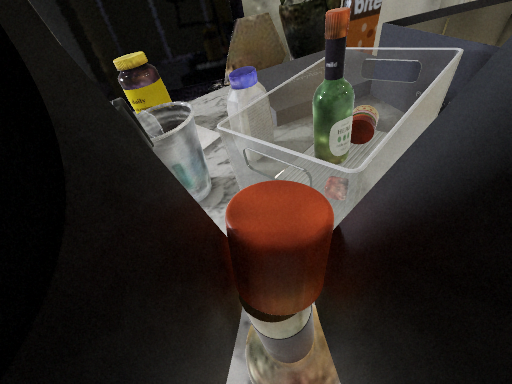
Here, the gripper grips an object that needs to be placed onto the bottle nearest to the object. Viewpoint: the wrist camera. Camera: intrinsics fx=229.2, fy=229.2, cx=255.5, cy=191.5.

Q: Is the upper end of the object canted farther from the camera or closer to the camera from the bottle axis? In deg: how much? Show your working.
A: Lower end at (278, 271)
20 mm back along its center line: (278, 213)
If it were straight, that would be at (266, 225)
The difference has a component of 9.9 px farther from the camera
At about 3.67 px/mm, that's 9.9 / 3.67 = 2.7 mm
Its upper end leans asin(2.7 / 20) = 8° that way, so its lower end points closer to the camera
Final answer: 8 deg farther
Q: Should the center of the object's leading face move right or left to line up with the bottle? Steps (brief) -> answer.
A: Lower end at (278, 271), bottle at (272, 282)
Gap along the axis ≈ 5.0 mm
Pushed straight on, it lands at (280, 279)
Its miss has a component of 8.1 px right
Scale that way ≈ 3.56 px/mm
Offset = 8.1 / 3.56 = 2.3 mm
Final answer: left
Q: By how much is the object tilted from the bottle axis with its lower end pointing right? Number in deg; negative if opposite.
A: -10
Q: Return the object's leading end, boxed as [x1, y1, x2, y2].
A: [234, 238, 323, 316]
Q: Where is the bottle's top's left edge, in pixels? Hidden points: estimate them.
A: (237, 292)
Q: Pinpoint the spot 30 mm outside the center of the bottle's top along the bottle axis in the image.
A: (250, 213)
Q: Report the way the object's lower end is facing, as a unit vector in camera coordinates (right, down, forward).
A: [0.05, 0.83, 0.56]
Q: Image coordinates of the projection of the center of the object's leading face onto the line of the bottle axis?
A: (269, 273)
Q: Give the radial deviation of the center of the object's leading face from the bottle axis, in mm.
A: 2.3
